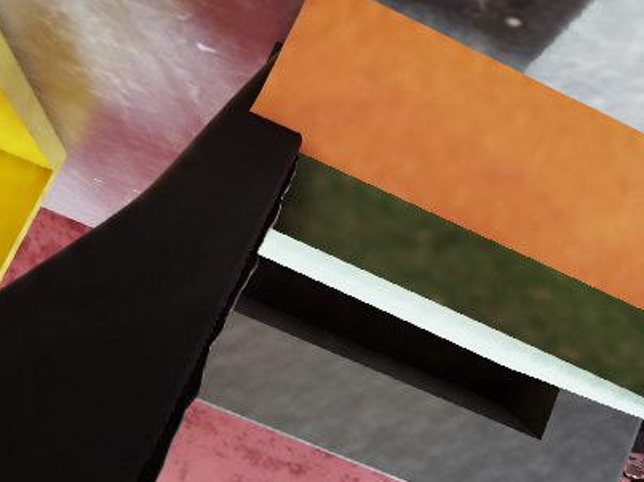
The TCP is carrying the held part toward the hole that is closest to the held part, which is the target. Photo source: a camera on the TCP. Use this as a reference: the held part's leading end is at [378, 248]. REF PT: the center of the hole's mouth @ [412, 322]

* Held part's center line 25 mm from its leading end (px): [404, 248]
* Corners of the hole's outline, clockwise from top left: [281, 201], [582, 331], [540, 440], [231, 313]
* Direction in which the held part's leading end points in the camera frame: [-0.23, 0.17, 0.96]

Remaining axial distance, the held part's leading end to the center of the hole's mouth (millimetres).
Can't tell exactly from nearly end-on: roughly 0 to 13 mm. A look from the side would settle it.
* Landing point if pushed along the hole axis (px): [373, 245]

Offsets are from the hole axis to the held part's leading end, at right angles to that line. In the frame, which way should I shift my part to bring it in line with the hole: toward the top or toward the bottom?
bottom

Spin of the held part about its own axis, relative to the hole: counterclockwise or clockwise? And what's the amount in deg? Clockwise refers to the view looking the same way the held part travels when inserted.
1 degree clockwise

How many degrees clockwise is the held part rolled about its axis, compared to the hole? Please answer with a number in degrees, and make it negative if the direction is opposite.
1

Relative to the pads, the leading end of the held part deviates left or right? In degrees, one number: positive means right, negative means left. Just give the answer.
0

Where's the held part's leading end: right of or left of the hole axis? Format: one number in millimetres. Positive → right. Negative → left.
-8.3

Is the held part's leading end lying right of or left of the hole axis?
Left

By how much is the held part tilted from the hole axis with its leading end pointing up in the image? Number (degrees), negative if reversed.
-4
